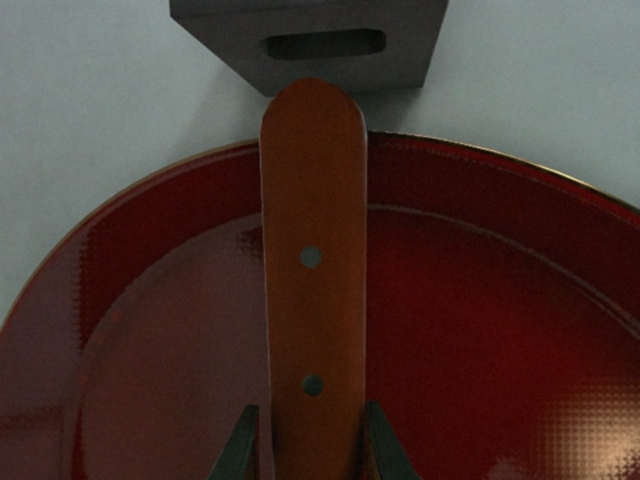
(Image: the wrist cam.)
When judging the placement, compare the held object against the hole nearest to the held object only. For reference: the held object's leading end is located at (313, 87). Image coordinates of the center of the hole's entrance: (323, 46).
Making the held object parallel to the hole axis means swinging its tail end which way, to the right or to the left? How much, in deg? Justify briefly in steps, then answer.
Leading end at (313, 87)
50 mm back along its center line: (316, 284)
If it were straight, that would be at (317, 281)
The difference has a component of 1.3 px to the left
At about 3.86 px/mm, that's 1.3 / 3.86 = 0.3 mm
Its tail end leans asin(0.3 / 50) = 0° that way
Answer: 0°
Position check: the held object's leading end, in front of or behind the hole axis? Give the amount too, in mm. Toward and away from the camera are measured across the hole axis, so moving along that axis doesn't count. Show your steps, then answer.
Leading end at (313, 87), hole at (323, 46)
Gap along the axis ≈ 7.5 mm
Pushed straight in, it lands at (312, 57)
Its miss has a component of 10.7 px away from the viewer
Scale that way ≈ 1.4 px/mm
Offset = 10.7 / 1.4 = 7.6 mm
Answer: 7.6 mm behind
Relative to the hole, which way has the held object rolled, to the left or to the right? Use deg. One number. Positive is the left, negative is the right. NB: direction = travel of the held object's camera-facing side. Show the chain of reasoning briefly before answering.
Across its leading end, its midline runs from (289, 89) to (336, 85)
Matched to the hole, that would run from (289, 89) to (336, 85)
So it's rolled about 0°
Answer: 0
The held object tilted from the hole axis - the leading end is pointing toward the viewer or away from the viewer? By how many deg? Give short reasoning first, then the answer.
Leading end at (313, 87)
50 mm back along its center line: (316, 284)
If it were straight, that would be at (317, 281)
The difference has a component of 3.1 px toward the viewer
At about 0.7 px/mm, that's 3.1 / 0.7 = 4.4 mm
Its tail end leans asin(4.4 / 50) = 5° that way, so its leading end points away from the viewer
Answer: 5° away
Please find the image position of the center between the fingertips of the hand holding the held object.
(317, 454)
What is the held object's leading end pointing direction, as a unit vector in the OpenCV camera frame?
[-0.02, -1.00, 0.00]
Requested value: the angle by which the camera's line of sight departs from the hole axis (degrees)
71
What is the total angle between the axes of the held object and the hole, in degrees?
5
